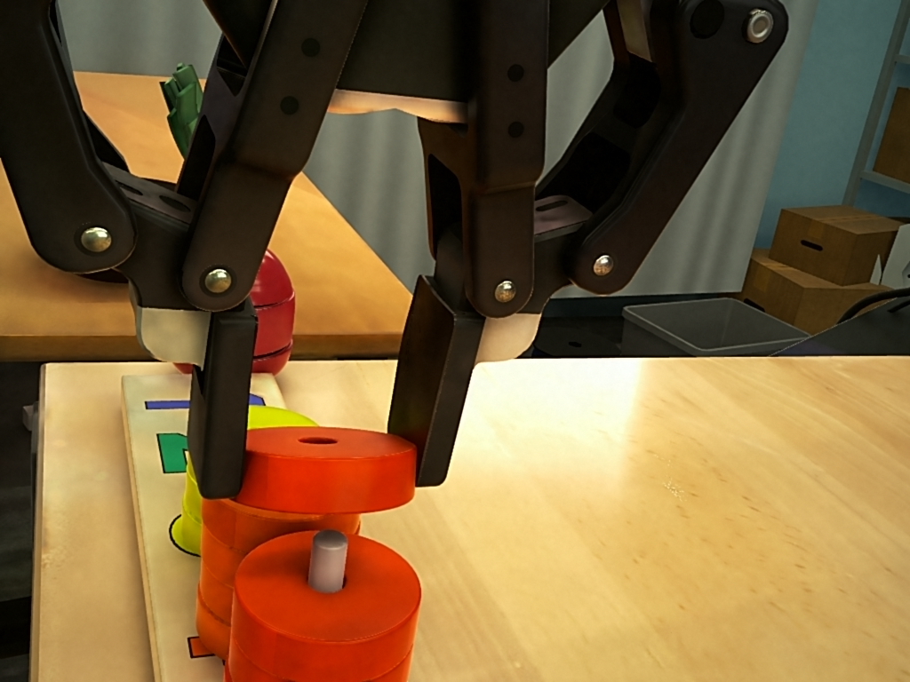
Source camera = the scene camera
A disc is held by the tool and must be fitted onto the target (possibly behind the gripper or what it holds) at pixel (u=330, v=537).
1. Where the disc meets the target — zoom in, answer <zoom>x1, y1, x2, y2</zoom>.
<zoom>170, 350, 460, 640</zoom>
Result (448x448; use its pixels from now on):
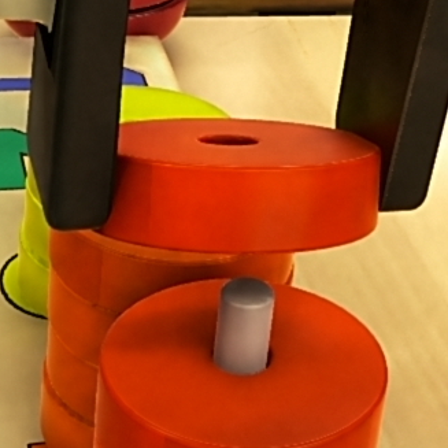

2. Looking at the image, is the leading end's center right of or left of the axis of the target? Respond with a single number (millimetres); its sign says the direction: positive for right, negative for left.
-3.2

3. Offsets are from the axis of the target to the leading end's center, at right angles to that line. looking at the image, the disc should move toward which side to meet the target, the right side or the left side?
the right side

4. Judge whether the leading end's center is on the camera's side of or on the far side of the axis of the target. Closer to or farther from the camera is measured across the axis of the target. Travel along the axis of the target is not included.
far side

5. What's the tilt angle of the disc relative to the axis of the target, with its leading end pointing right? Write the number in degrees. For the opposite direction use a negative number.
3.5

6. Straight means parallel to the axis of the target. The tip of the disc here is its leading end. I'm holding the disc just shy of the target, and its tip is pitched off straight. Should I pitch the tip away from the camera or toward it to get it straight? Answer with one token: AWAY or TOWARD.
AWAY

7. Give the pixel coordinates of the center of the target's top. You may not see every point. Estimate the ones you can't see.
(247, 289)

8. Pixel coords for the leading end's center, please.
(229, 220)

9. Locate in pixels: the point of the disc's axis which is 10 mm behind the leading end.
(233, 141)

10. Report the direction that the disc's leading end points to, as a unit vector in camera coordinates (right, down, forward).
[-0.06, 1.00, 0.06]

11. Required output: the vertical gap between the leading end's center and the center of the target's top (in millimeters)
8.2 mm
